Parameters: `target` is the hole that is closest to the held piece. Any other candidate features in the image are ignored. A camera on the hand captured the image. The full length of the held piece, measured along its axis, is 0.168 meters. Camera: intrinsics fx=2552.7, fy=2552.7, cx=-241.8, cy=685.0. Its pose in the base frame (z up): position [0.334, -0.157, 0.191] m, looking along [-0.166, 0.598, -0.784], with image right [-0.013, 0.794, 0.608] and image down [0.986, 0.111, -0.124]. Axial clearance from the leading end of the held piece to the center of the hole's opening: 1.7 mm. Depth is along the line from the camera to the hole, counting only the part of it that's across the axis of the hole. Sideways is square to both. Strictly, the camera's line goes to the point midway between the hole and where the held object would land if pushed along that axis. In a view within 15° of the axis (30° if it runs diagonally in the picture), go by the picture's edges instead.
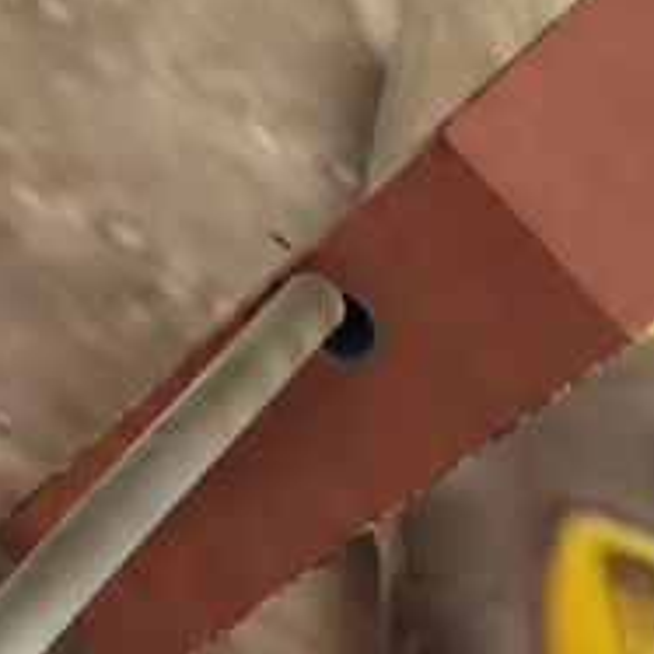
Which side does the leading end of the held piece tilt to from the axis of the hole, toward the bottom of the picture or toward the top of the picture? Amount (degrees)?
1° up
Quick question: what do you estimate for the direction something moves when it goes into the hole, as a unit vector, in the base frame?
[-0.65, 0.76, 0.00]
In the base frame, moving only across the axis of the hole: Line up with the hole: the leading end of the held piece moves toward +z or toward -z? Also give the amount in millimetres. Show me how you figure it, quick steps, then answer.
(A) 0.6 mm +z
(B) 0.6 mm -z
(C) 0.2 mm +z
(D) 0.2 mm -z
Move toward the bottom of the picture ≈ 3.0 mm, along [0.70, 0.60, 0.38]
Move further from the camera ≈ 1.9 mm, along [0.29, 0.24, -0.93]
z: 3.0 × 0.38 + 1.9 × -0.93 = -0.6 mm
Answer: B
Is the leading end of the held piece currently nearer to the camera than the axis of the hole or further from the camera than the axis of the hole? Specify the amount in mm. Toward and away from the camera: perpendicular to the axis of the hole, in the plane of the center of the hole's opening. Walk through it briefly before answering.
Leading end at (318, 298), hole at (340, 325)
Gap along the axis ≈ 1.7 mm
Pushed straight in, it lands at (328, 288)
Its miss has a component of 17.3 px nearer to the camera
Scale that way ≈ 9.07 px/mm
Offset = 17.3 / 9.07 = 1.9 mm
Answer: 1.9 mm nearer
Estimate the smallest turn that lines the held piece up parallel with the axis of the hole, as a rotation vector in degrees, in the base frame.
[1, 1, 0]
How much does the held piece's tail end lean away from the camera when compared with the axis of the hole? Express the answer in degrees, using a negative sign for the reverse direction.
-1
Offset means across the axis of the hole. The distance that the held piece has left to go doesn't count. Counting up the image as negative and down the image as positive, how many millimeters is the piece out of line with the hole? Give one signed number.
-3.0 mm
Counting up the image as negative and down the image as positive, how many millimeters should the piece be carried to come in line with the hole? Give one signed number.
+3.0 mm
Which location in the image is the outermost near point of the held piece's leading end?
(337, 279)
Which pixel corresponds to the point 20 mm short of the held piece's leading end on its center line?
(202, 414)
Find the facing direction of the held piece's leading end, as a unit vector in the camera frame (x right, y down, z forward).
[0.60, -0.56, 0.58]
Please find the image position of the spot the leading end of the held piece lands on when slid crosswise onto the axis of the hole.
(330, 334)
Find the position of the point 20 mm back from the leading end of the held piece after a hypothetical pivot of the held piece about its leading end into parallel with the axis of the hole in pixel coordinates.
(198, 414)
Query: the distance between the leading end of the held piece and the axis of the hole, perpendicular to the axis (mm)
3.5
